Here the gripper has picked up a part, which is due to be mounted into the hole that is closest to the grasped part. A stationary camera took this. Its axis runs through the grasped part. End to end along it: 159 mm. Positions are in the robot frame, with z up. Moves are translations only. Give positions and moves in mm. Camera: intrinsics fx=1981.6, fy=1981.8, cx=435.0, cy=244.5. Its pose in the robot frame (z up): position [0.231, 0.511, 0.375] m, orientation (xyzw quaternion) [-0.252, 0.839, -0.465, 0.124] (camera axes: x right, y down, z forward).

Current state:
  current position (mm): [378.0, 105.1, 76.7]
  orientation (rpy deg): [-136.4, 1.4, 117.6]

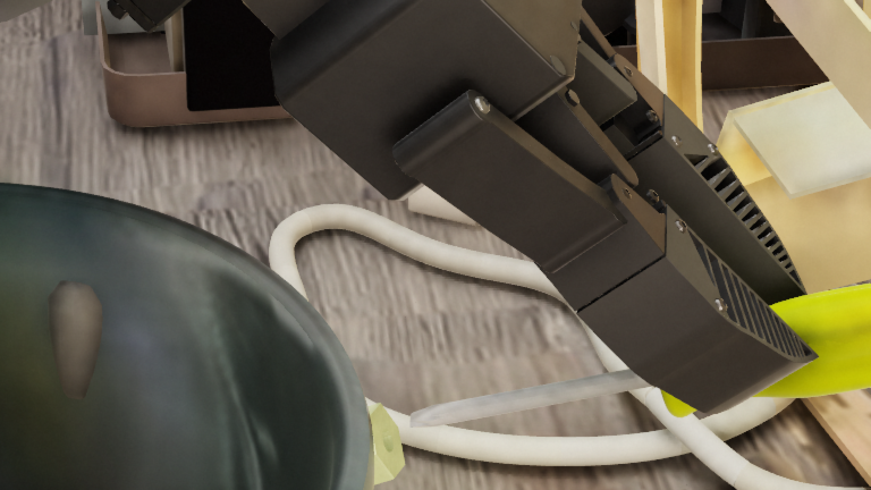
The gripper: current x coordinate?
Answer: 378.0 mm
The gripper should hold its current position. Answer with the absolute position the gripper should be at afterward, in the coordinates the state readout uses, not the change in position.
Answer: [378.0, 105.1, 76.7]
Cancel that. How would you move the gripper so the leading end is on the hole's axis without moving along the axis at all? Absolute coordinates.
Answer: [376.1, 105.8, 73.9]
